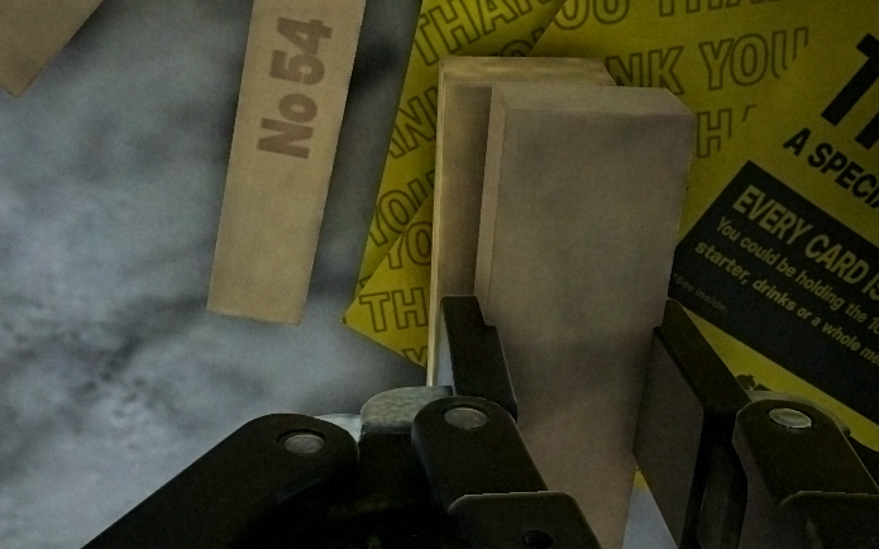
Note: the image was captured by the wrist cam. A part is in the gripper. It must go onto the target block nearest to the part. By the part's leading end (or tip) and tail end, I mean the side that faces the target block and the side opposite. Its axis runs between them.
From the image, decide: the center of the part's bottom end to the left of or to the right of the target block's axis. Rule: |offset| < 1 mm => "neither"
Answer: Right
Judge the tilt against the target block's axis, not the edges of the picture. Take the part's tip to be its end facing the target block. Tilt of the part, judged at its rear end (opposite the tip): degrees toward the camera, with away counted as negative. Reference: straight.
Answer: 2°
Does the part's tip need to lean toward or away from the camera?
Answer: It needs to lean toward the camera.
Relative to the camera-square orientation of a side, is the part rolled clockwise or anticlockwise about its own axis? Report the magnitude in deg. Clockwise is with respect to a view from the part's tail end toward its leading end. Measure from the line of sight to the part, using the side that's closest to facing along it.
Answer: Clockwise, 25°
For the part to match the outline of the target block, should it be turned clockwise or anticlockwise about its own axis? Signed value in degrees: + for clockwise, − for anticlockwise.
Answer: -2
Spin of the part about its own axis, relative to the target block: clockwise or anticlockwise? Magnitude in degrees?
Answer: Clockwise, 2°
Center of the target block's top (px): [514, 313]
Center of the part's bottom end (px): [551, 322]
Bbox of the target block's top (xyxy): [426, 81, 622, 501]
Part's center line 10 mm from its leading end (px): [562, 353]
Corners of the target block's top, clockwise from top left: [443, 81], [622, 83], [571, 500], [426, 501]
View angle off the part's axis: 29°
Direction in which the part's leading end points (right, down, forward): [-0.05, -0.44, 0.90]
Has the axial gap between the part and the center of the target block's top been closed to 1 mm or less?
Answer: No
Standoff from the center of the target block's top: 5.9 mm
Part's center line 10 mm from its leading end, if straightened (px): [561, 355]
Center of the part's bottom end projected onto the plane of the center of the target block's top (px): [545, 304]
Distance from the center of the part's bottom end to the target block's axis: 5.1 mm
